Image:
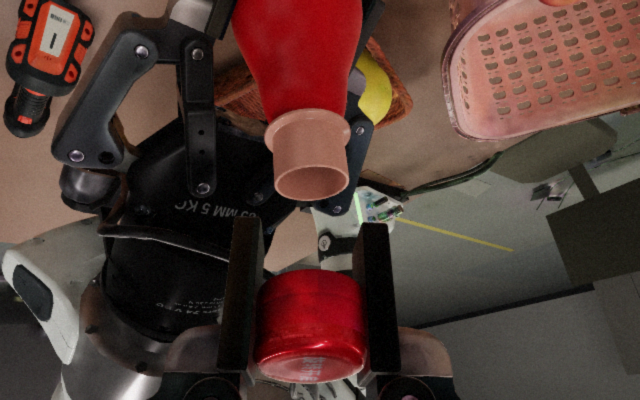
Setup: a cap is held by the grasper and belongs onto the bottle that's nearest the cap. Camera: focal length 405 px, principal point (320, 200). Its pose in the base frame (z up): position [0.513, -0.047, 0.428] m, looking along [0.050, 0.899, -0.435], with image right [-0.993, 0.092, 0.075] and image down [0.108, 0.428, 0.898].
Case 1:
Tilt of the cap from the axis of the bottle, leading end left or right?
right

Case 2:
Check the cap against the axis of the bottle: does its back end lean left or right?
left

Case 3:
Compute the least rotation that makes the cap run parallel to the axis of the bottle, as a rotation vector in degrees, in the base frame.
[-14, -1, 0]

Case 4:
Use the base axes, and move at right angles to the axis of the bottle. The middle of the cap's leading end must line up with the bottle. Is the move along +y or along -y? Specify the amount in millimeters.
+y, 4.4 mm

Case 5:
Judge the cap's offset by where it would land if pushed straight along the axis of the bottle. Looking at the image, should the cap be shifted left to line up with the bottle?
No

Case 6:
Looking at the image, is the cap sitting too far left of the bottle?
Yes

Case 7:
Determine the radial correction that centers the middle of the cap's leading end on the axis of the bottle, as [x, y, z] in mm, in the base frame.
[-2.4, 4.4, 0.0]

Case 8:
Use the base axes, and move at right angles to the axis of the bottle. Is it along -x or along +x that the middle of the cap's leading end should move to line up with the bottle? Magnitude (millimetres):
-x, 2.4 mm

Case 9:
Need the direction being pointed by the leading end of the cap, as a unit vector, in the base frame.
[-0.02, 0.25, -0.97]

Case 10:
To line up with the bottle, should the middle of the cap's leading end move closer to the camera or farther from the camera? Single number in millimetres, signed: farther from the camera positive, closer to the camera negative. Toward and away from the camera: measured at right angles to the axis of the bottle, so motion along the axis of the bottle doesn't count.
+4.2

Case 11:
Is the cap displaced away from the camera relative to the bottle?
No

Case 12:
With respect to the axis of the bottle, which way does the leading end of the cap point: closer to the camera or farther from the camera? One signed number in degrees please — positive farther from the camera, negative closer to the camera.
+14

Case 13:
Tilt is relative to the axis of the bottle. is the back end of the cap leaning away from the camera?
no
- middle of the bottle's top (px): (312, 184)
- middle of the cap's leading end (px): (310, 295)
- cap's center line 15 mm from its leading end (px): (311, 351)
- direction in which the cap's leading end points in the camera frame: [-0.03, -0.77, 0.64]
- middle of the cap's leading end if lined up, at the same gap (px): (320, 297)
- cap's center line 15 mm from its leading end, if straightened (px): (314, 354)
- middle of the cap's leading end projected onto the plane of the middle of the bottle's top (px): (302, 179)
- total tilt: 14 degrees
